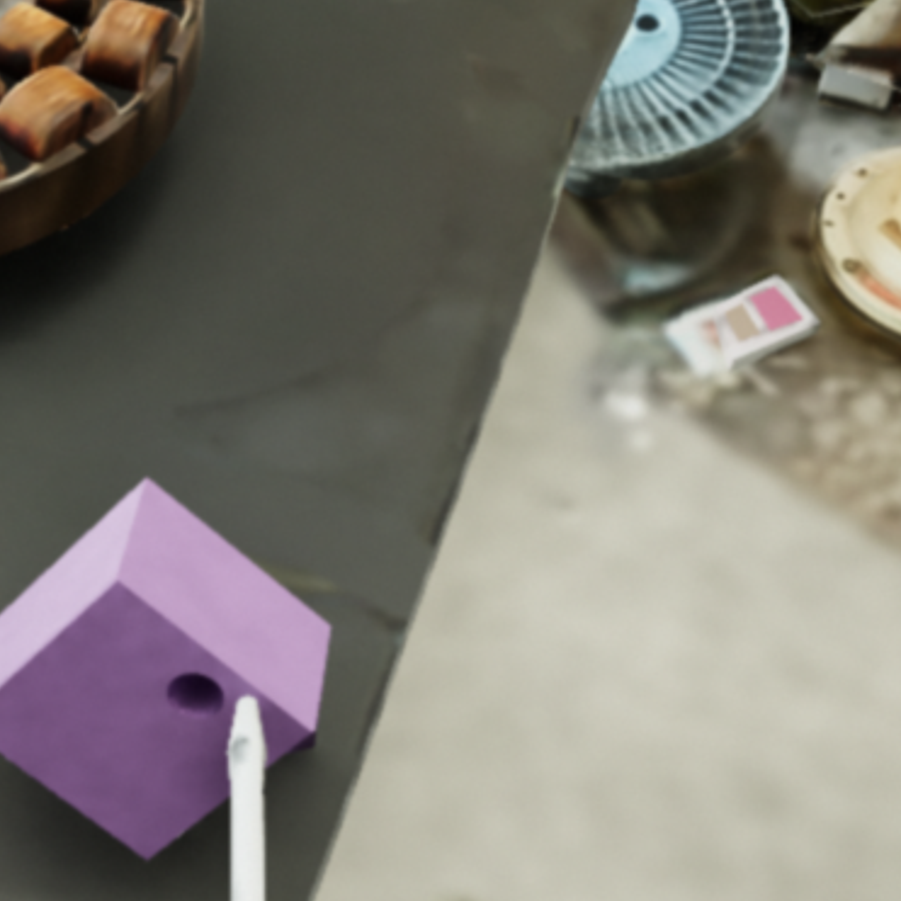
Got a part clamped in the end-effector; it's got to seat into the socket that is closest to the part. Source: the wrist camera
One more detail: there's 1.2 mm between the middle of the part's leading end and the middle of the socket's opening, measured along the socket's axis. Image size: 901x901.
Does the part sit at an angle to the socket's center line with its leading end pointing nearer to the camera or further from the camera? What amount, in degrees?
Further, 2°

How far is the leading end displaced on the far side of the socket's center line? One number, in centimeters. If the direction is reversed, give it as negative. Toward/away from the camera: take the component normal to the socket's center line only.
-0.2

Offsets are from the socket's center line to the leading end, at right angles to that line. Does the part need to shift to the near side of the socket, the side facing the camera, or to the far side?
far

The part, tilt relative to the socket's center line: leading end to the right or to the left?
Left

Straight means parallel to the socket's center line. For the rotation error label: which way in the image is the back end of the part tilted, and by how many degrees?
Right, 7°

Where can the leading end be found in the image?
(247, 704)

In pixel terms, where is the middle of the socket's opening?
(195, 696)

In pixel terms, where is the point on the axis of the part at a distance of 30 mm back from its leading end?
(249, 839)

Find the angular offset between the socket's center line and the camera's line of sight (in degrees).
39°

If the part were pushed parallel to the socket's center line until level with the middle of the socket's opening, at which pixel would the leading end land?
(248, 699)
